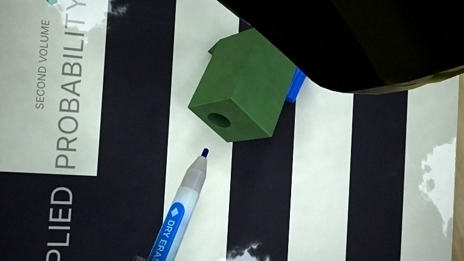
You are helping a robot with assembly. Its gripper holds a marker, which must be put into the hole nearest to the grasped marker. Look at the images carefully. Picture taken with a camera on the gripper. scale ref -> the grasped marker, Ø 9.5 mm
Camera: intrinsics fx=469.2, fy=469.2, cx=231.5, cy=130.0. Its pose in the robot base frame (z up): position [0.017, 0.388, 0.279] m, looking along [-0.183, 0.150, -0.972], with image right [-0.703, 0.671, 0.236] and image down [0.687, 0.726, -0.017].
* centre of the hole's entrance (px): [218, 120]
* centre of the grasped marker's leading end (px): [206, 148]
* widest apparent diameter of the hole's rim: 25 px
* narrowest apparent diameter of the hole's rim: 12 px
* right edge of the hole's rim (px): [230, 125]
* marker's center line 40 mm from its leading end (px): [172, 231]
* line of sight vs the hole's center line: 62°
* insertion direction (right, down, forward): [0.34, -0.82, 0.47]
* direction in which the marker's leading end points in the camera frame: [0.31, -0.79, 0.52]
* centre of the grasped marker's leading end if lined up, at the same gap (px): [209, 143]
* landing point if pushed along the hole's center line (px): [216, 126]
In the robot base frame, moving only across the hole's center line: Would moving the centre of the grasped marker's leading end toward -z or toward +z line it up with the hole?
+z
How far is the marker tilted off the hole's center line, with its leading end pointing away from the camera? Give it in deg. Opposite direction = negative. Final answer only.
4
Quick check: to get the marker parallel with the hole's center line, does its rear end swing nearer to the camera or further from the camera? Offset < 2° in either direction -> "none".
further
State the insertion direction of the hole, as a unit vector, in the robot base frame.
[-0.88, -0.30, -0.36]
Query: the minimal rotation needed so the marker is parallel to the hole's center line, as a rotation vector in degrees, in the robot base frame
[-1, 4, 0]
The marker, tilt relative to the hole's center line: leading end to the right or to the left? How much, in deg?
left, 1°
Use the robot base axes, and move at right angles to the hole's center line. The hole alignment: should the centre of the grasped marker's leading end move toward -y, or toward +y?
-y
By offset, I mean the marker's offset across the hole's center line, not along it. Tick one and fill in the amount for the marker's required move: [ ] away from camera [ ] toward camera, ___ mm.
Toward camera, 6 mm
